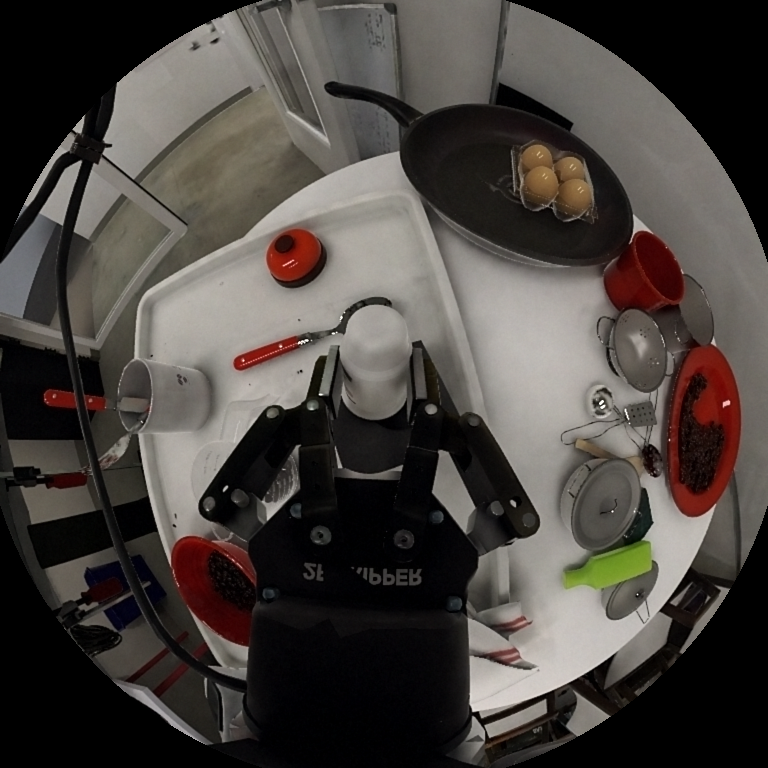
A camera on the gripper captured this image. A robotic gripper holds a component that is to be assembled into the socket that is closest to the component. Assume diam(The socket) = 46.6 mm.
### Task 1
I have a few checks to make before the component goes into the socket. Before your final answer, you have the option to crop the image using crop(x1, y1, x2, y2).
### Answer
crop(280, 240, 500, 460)
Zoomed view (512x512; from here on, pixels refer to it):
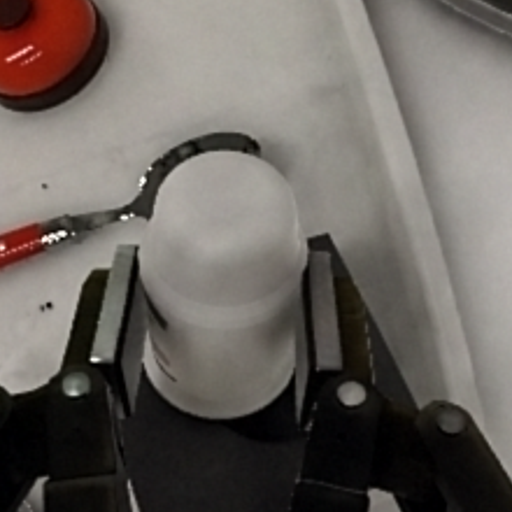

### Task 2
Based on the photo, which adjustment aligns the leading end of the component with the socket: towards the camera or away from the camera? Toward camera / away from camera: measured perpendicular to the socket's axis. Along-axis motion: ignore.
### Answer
Towards

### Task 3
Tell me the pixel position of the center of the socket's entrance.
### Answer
[273, 367]

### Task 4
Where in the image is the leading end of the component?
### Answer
[219, 344]

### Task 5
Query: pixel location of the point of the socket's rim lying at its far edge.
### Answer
[279, 298]

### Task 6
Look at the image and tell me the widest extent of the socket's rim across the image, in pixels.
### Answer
157 px

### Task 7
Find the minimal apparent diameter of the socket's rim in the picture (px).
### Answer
143 px

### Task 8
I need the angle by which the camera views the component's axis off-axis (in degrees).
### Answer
26°

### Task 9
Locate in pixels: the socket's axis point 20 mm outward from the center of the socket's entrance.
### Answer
[280, 337]

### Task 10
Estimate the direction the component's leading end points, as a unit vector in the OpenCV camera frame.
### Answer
[-0.05, 0.45, 0.89]

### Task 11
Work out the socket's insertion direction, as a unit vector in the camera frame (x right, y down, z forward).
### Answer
[-0.04, 0.45, 0.89]

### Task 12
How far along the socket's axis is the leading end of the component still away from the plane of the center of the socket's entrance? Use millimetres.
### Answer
3 mm

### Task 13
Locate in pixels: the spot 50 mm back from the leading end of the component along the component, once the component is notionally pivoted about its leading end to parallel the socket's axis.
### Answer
[221, 249]

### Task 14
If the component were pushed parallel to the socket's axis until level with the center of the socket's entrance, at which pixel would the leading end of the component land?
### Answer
[219, 348]
